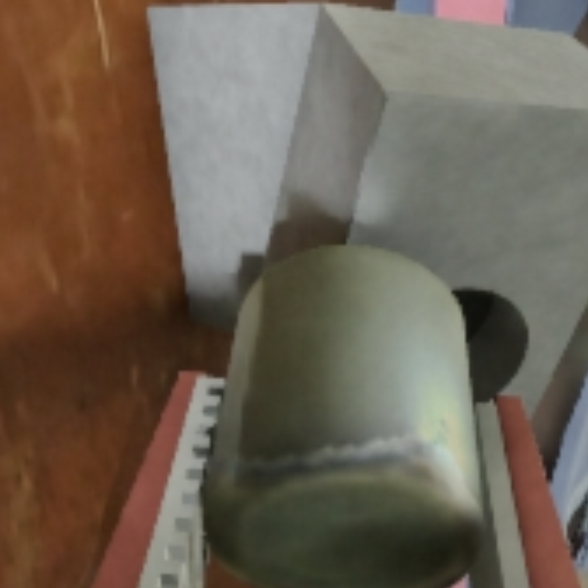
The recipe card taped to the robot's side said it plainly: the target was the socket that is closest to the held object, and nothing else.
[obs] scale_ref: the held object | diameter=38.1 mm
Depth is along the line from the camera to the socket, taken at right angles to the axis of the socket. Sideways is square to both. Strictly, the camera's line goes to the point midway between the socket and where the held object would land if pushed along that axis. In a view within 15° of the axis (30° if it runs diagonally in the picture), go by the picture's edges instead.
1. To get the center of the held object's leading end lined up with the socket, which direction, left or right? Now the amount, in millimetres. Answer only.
right, 11.9 mm
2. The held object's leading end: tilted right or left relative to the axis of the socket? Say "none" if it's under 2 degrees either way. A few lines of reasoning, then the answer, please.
Leading end at x=350, y=326
30 mm back along its center line: x=343, y=475
If it were straight, that would be at x=408, y=463
The difference has a component of 63.8 px left
At about 6.98 px/mm, that's 63.8 / 6.98 = 9.1 mm
Its tail end leans asin(9.1 / 30) = 18° that way, so its leading end points right
=> right
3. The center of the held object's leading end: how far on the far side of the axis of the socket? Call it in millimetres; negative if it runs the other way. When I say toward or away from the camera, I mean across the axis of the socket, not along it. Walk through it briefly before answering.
Leading end at x=350, y=326, socket at x=439, y=363
Gap along the axis ≈ 11.1 mm
Pushed straight in, it lands at x=333, y=286
Its miss has a component of 114.5 px towards the camera
Scale that way ≈ 3.66 px/mm
Offset = 114.5 / 3.66 = 31.3 mm
=> -31.3
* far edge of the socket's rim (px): x=463, y=417
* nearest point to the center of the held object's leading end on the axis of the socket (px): x=460, y=403
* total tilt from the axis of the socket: 18 degrees
